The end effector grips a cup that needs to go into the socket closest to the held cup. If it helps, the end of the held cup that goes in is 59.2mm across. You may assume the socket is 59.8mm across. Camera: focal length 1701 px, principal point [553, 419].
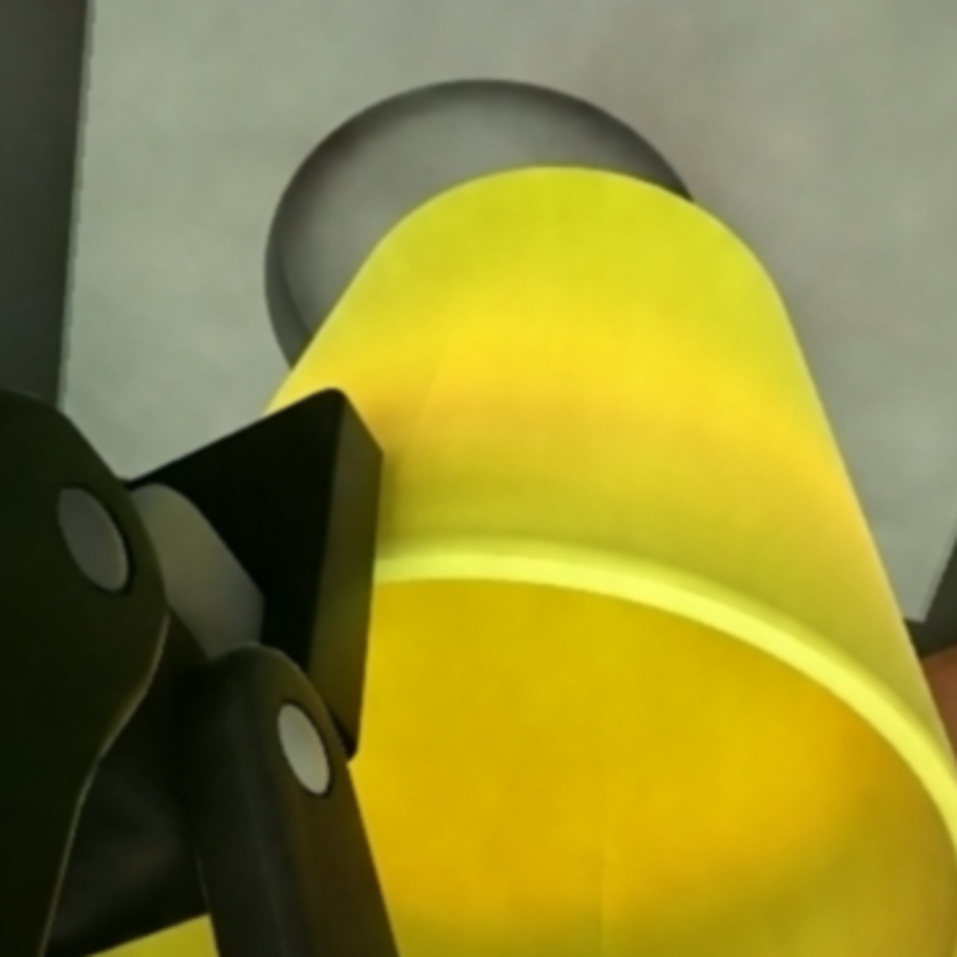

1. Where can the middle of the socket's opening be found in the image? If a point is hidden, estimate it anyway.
[489, 292]
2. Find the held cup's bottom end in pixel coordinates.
[567, 362]
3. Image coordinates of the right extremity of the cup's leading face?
[791, 382]
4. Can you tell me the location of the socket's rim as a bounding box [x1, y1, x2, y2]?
[264, 80, 713, 479]
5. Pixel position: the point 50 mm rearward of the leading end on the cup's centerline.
[532, 632]
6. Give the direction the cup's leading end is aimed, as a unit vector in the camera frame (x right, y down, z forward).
[0.07, -0.56, 0.82]
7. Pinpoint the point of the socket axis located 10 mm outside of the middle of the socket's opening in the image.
[485, 326]
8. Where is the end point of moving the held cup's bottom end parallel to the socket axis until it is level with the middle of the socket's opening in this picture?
[567, 295]
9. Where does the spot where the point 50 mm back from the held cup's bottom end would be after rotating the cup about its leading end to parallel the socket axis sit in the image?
[565, 604]
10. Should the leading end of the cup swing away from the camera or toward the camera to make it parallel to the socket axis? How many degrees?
Away, 4°
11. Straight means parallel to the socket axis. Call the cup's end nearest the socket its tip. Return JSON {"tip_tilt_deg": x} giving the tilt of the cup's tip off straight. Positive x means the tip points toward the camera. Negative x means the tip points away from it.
{"tip_tilt_deg": 4}
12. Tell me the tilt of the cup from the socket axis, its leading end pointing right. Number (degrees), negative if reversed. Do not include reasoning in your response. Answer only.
3
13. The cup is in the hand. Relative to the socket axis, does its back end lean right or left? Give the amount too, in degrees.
Left, 3°
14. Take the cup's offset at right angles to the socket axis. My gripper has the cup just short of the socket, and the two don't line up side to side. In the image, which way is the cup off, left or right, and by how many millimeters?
Right, 10.5 mm
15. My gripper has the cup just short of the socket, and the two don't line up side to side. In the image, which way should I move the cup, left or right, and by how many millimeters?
Left, 10.5 mm
